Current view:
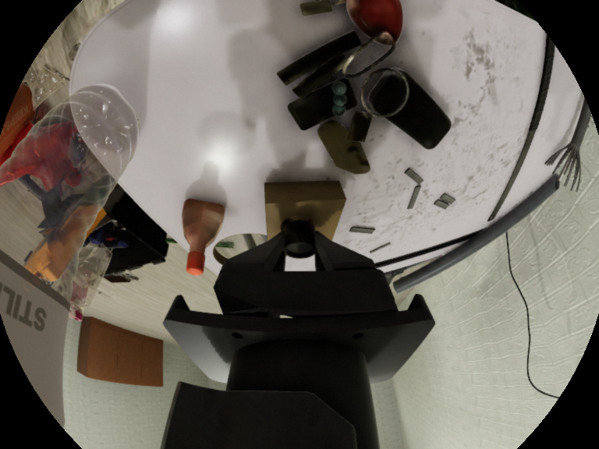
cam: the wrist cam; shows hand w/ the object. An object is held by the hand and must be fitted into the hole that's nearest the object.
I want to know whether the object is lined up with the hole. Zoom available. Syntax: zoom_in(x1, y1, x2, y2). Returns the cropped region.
zoom_in(260, 190, 360, 290)
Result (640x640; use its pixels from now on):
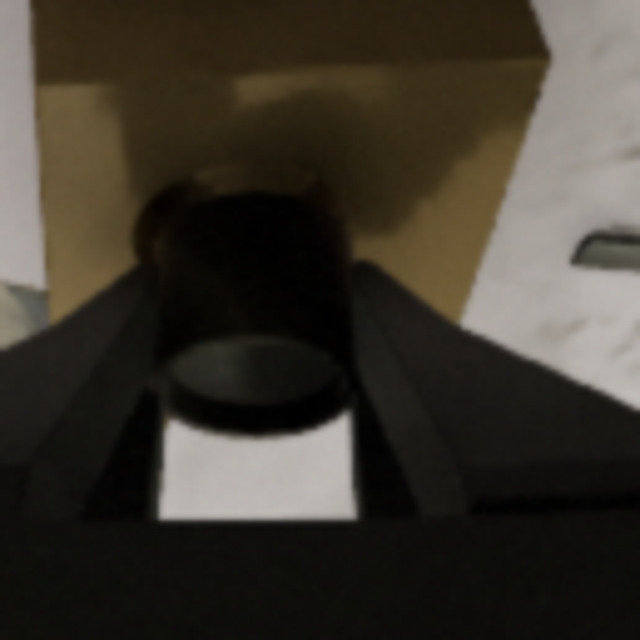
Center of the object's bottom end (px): [255, 250]
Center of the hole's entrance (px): [238, 232]
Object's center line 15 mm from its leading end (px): [255, 359]
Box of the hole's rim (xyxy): [130, 162, 345, 294]
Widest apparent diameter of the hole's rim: 216 px
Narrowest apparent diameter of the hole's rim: 129 px
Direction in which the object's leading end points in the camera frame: [0.00, -0.81, 0.59]
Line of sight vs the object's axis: 55 degrees
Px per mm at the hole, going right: 8.3
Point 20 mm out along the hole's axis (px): [261, 374]
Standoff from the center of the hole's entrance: 3 mm
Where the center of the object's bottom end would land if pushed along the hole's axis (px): [252, 233]
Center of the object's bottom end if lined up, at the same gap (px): [241, 249]
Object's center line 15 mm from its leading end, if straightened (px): [272, 357]
